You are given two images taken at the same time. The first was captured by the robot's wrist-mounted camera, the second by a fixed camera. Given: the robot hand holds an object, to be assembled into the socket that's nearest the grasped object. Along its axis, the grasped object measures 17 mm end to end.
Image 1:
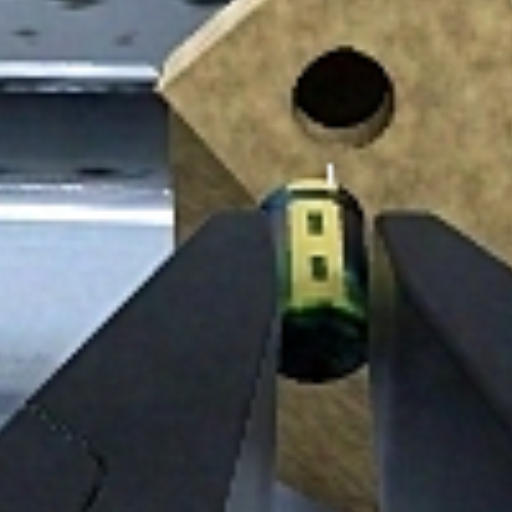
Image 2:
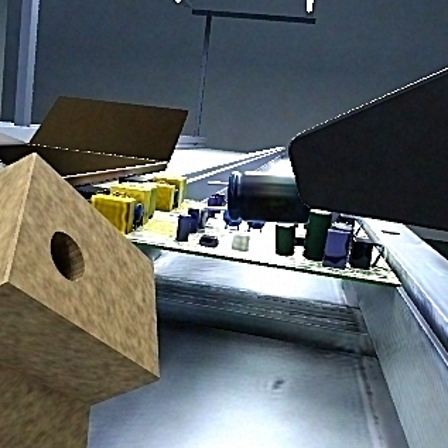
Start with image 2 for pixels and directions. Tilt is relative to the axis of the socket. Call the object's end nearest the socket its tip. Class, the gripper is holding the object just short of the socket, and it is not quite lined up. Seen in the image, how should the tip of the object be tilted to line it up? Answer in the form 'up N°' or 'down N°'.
down 26°
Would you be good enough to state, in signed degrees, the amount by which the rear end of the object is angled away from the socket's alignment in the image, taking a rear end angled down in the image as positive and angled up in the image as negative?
+26°
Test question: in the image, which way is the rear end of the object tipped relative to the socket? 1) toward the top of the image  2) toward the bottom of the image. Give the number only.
2
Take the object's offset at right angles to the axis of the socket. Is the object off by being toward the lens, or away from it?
Toward the lens, 4.0 mm.
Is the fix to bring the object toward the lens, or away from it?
Away from the lens, 4.0 mm.
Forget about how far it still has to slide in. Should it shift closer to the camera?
No
